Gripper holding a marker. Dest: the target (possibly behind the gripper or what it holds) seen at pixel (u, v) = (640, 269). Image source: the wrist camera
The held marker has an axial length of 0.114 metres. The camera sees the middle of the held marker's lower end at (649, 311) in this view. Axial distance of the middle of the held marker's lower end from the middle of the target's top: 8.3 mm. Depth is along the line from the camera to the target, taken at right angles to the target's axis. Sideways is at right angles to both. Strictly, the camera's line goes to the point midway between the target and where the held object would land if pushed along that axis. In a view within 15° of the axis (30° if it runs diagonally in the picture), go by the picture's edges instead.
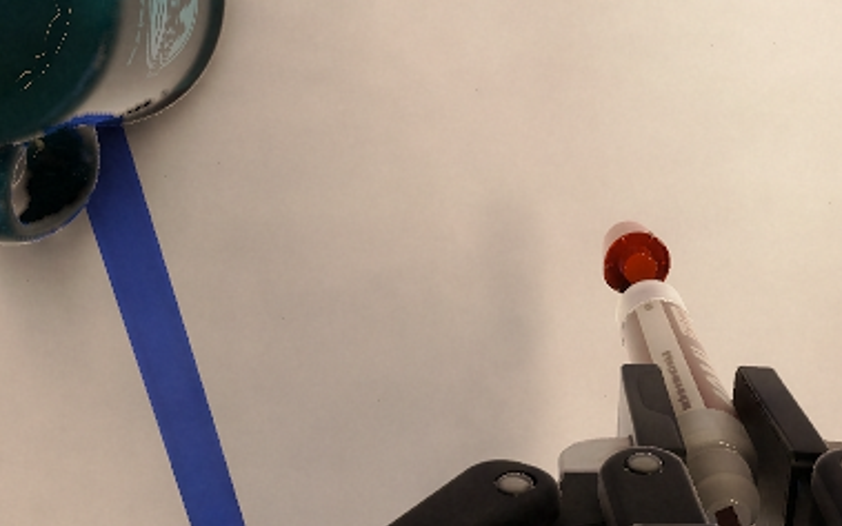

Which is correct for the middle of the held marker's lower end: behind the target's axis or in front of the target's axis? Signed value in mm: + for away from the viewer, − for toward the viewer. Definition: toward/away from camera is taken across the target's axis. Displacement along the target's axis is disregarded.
9.0

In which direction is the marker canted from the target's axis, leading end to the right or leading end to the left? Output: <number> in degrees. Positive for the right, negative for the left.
1
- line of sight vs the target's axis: 17 deg
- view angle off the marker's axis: 19 deg
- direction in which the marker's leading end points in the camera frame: [0.00, -0.35, 0.94]
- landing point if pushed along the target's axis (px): (645, 302)
